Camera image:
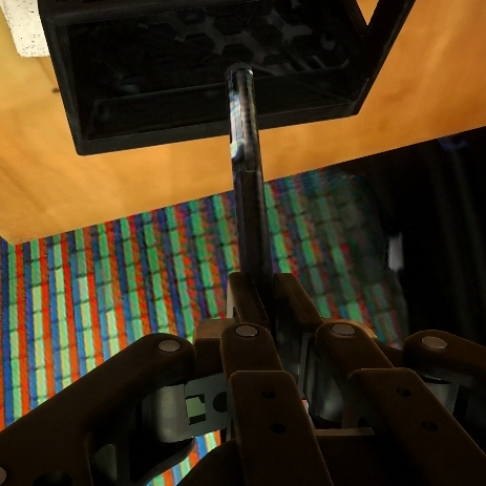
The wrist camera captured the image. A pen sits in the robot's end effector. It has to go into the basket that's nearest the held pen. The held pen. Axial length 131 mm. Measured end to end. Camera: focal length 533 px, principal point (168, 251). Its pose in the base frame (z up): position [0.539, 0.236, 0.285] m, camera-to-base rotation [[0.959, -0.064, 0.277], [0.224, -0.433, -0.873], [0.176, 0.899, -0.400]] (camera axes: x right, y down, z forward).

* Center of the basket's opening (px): (229, 69)
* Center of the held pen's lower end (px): (238, 70)
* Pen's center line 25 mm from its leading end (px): (243, 122)
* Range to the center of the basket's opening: 22.1 cm
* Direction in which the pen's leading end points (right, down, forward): [-0.02, -0.91, 0.41]
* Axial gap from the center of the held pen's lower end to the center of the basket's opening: 1.1 mm
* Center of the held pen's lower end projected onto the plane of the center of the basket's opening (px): (237, 68)
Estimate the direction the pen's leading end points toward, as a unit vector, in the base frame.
[0.16, 0.03, -0.99]
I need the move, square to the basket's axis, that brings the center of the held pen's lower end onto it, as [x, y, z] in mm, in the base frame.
[-3.0, -1.0, 0.0]
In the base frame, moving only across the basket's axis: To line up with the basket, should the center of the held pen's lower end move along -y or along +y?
-y
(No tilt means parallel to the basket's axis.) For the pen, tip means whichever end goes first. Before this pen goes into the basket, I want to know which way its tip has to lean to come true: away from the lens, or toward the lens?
Toward the lens
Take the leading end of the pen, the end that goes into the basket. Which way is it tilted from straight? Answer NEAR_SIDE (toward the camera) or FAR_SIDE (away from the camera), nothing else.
FAR_SIDE
